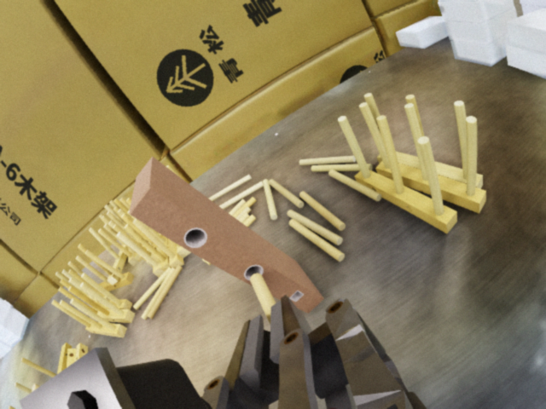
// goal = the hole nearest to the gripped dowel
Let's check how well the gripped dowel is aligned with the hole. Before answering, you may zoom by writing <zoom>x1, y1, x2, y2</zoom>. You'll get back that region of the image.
<zoom>180, 230, 280, 330</zoom>
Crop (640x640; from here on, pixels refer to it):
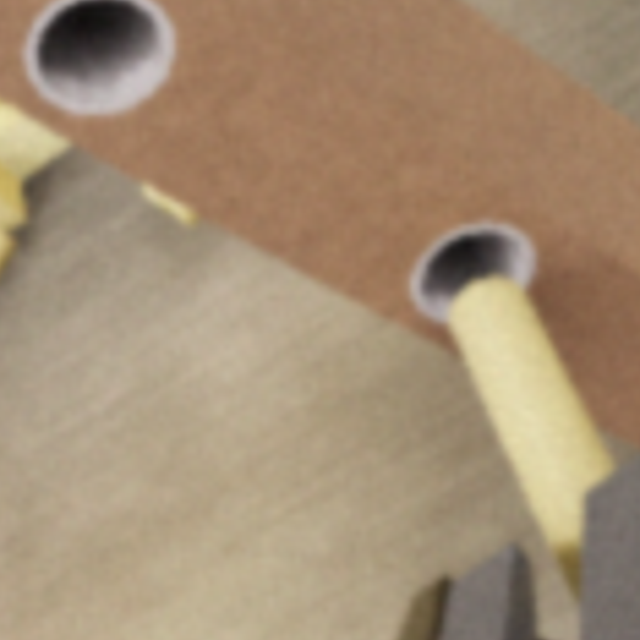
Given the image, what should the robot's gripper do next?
Move the gripped dowel 2.0 mm towards the camera. Then slide it straight in.
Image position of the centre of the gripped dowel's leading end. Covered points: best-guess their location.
(486, 306)
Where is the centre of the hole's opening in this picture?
(473, 274)
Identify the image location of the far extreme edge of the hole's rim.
(491, 309)
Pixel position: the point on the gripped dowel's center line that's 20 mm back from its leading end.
(543, 425)
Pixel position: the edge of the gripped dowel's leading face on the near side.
(473, 279)
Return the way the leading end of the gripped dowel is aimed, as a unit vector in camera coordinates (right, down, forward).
[-0.35, -0.43, 0.83]
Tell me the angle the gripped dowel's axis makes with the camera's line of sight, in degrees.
45
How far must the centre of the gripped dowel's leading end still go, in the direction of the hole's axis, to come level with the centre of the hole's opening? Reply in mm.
3.5 mm
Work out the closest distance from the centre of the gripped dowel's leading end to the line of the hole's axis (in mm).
2.0
